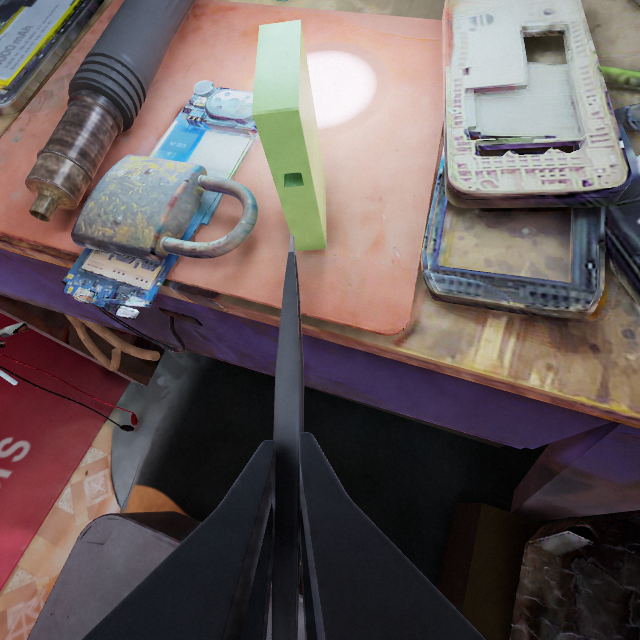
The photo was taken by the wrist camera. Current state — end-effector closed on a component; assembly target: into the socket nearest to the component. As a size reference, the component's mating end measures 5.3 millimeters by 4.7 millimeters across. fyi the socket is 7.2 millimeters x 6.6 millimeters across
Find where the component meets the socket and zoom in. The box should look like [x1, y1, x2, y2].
[200, 140, 410, 350]
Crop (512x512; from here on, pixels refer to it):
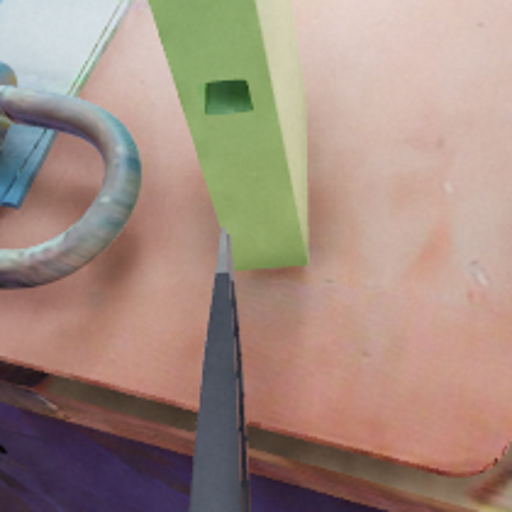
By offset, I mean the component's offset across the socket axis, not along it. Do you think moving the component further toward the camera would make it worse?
Yes
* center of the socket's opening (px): (225, 97)
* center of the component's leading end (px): (226, 230)
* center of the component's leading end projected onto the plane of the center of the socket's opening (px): (229, 86)
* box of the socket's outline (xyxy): [195, 78, 254, 115]
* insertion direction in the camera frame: [0.00, -0.91, 0.41]
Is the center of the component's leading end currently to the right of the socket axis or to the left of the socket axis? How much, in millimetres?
0.6 mm right
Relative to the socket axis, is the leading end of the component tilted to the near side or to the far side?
near side
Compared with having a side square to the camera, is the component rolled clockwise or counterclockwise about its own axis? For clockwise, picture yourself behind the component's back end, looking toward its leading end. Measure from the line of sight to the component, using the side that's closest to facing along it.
counterclockwise
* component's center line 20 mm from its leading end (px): (222, 372)
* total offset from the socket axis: 2.3 mm
